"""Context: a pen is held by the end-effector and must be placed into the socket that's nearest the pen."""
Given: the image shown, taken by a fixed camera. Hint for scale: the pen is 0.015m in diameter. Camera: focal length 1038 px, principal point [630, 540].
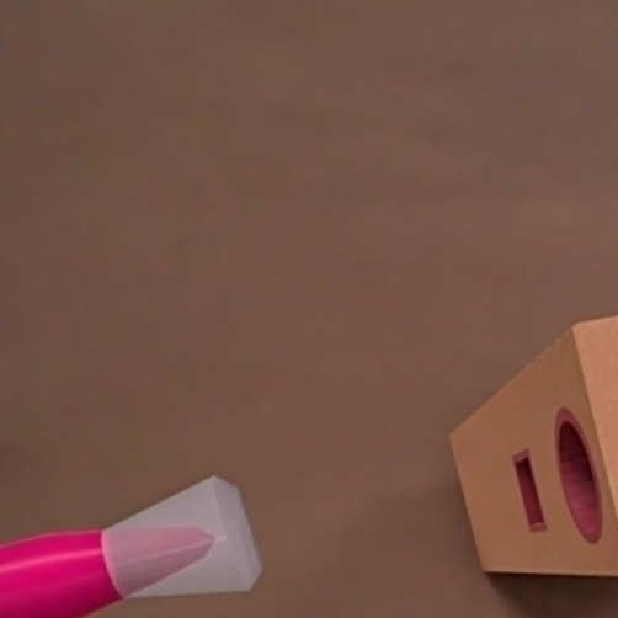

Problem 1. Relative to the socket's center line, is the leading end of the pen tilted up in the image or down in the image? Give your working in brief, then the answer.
Leading end at [249, 529]
20 mm back along its center line: [81, 573]
If it were straight, that would be at [77, 567]
The difference has a component of 5.8 px down in the image
At about 8.32 px/mm, that's 5.8 / 8.32 = 0.7 mm
Its back end leans asin(0.7 / 20) = 2° that way, so its leading end points up in the image
Final answer: up
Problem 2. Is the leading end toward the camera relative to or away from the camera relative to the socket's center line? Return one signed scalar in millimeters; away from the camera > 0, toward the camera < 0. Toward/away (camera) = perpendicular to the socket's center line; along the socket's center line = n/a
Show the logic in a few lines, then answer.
Leading end at [249, 529], socket at [577, 476]
Gap along the axis ≈ 43.5 mm
Pushed straight in, it lands at [574, 456]
Its miss has a component of 1.7 px toward the camera
Scale that way ≈ 1.91 px/mm
Offset = 1.7 / 1.91 = 0.9 mm
Final answer: -0.9
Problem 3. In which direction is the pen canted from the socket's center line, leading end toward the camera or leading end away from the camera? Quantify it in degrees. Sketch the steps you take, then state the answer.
Leading end at [249, 529]
20 mm back along its center line: [81, 573]
If it were straight, that would be at [77, 567]
The difference has a component of 2.0 px away from the camera
At about 1.65 px/mm, that's 2.0 / 1.65 = 1.2 mm
Its back end leans asin(1.2 / 20) = 3° that way, so its leading end points toward the camera
Final answer: 3° toward
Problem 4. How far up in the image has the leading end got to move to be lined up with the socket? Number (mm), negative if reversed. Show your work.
Leading end at [249, 529], socket at [577, 476]
Gap along the axis ≈ 43.5 mm
Pushed straight in, it lands at [574, 456]
Its miss has a component of 20.6 px up in the image
Scale that way ≈ 7.22 px/mm
Offset = 20.6 / 7.22 = 2.9 mm
Final answer: -2.9
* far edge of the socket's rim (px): [563, 479]
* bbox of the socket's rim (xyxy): [558, 420, 597, 531]
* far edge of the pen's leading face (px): [254, 528]
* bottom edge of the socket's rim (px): [590, 532]
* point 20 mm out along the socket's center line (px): [436, 509]
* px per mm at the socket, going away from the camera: 1.9
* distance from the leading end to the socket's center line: 3.0 mm
